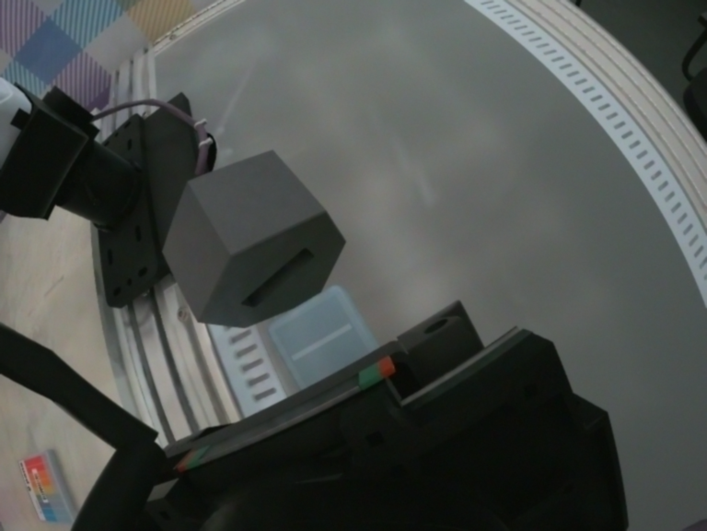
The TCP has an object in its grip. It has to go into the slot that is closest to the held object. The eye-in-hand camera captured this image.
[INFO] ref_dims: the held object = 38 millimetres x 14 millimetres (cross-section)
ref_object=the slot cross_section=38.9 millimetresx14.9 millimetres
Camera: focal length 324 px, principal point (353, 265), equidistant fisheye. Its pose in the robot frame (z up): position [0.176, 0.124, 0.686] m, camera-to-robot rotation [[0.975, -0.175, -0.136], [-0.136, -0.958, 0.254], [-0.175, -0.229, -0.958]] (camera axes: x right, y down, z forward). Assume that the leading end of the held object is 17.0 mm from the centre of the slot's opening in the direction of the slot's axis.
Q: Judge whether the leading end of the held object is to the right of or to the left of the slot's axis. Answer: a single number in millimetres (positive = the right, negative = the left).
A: 2.4
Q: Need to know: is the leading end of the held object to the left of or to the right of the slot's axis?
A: Right
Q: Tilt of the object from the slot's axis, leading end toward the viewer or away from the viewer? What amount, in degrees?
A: 8° toward
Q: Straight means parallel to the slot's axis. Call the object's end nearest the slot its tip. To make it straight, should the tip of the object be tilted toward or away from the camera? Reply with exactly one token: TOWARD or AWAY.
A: AWAY
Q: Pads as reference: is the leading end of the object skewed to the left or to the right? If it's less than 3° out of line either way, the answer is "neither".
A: neither
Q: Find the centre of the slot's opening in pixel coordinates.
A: (278, 279)
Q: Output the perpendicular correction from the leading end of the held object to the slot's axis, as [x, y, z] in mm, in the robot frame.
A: [-2.1, -1.2, 0.2]
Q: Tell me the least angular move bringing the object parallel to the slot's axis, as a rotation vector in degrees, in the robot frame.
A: [-5, -3, 9]
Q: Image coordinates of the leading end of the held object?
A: (303, 305)
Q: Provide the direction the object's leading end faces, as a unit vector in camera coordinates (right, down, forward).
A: [-0.50, -0.85, 0.18]
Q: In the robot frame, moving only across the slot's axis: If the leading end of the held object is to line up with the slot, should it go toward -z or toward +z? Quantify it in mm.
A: 0.2 mm +z
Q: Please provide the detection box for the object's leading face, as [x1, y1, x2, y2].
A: [264, 282, 341, 325]
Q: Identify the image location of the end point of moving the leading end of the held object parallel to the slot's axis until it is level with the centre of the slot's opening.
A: (282, 276)
